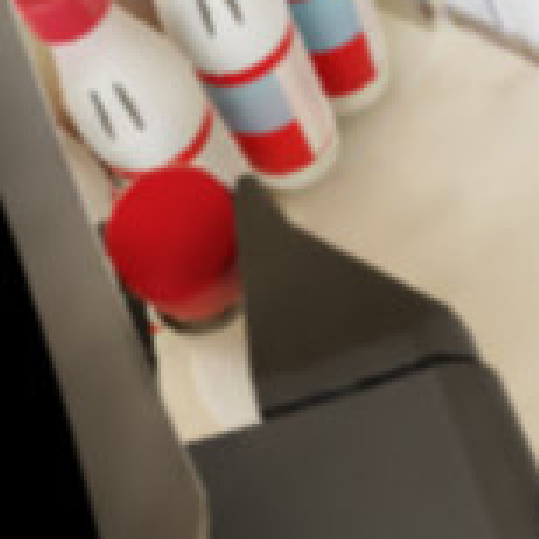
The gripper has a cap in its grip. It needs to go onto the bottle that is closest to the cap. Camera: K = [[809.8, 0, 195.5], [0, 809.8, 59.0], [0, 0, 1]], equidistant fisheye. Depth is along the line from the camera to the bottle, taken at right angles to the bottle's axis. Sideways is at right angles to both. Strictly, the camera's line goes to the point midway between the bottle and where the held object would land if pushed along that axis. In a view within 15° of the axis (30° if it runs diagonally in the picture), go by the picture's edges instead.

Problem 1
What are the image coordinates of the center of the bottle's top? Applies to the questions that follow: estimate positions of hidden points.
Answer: (203, 280)
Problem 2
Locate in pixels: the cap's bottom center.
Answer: (193, 251)
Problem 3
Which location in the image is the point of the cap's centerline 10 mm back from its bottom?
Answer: (177, 235)
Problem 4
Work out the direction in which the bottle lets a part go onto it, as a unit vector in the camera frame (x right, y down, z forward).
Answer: [0.35, 0.60, 0.72]
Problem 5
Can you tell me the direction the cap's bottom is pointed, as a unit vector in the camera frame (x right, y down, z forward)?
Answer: [0.28, 0.47, 0.84]
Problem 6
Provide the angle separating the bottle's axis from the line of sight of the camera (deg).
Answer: 31.0°
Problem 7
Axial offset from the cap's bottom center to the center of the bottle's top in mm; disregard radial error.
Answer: 3 mm
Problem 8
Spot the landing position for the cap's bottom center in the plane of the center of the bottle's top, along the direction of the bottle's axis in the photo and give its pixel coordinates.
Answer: (199, 257)
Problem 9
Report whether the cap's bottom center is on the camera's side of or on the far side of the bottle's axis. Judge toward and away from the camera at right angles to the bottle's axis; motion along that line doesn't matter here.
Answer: far side
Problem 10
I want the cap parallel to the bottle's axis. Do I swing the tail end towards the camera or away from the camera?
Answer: away
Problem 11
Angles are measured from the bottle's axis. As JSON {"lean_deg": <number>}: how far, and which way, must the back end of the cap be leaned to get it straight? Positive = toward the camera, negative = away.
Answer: {"lean_deg": -10.4}
